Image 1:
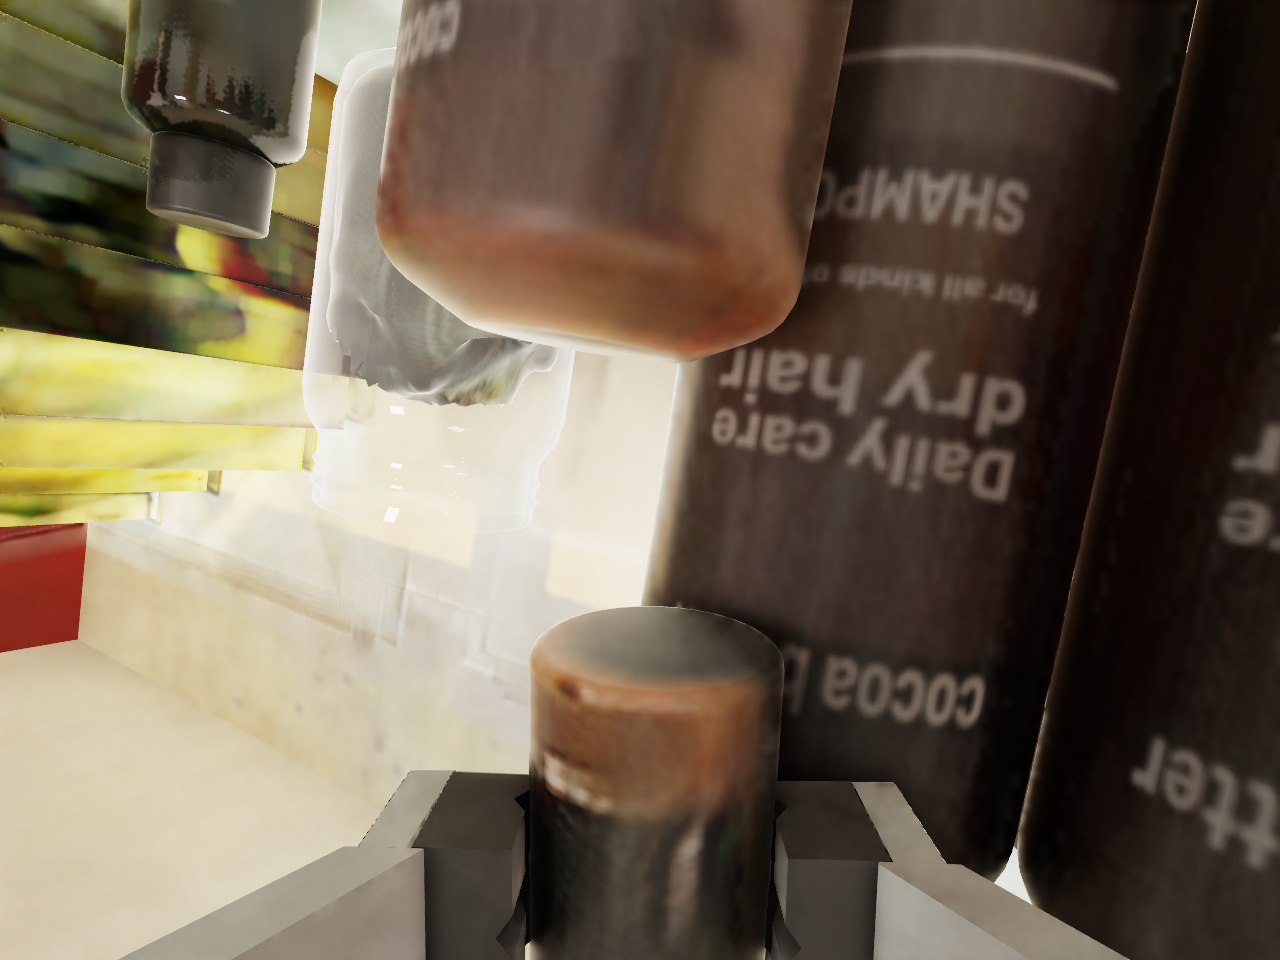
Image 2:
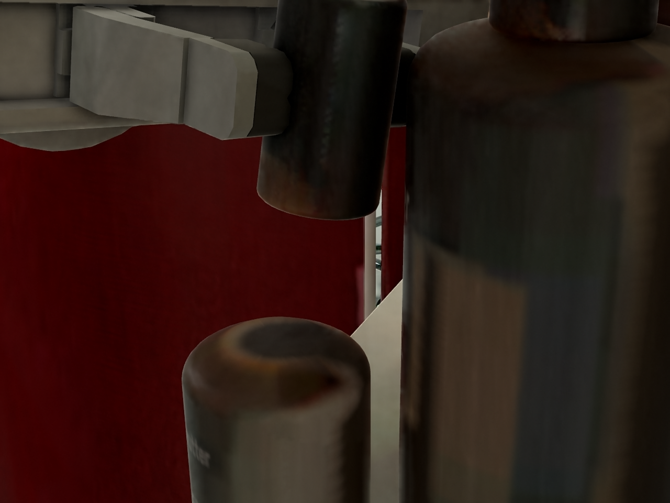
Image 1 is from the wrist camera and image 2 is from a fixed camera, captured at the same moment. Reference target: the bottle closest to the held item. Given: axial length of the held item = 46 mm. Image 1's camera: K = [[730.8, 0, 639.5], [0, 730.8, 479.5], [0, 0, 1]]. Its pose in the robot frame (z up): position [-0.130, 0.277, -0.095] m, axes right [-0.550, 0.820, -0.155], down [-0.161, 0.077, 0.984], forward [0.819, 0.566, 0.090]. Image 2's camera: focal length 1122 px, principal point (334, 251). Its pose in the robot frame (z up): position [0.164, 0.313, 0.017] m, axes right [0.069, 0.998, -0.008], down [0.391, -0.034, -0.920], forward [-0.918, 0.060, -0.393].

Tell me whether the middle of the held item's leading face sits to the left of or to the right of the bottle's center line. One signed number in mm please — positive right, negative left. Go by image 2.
10.0
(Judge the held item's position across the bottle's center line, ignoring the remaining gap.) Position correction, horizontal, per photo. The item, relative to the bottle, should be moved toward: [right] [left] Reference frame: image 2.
Left
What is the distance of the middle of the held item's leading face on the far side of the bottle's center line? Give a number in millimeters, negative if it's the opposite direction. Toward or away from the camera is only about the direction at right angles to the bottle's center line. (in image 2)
8.0
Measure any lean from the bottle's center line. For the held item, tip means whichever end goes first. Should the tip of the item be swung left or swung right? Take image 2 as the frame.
It should be swung right.
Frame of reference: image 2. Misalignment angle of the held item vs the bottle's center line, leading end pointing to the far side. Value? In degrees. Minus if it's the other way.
-1
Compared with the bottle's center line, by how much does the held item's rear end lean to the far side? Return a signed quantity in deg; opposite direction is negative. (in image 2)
1
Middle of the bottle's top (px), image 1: (581, 344)
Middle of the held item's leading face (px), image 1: (656, 642)
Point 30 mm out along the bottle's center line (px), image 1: (540, 621)
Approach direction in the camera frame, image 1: [0.15, -0.98, -0.09]
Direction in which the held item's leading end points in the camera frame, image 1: [0.03, -0.99, -0.15]
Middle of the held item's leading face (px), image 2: (317, 200)
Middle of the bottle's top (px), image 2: (275, 339)
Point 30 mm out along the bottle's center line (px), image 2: (271, 215)
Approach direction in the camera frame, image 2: [0.01, 0.92, 0.39]
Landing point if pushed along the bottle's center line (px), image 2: (319, 322)
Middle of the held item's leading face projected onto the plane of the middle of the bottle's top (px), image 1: (702, 363)
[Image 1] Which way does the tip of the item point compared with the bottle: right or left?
Left
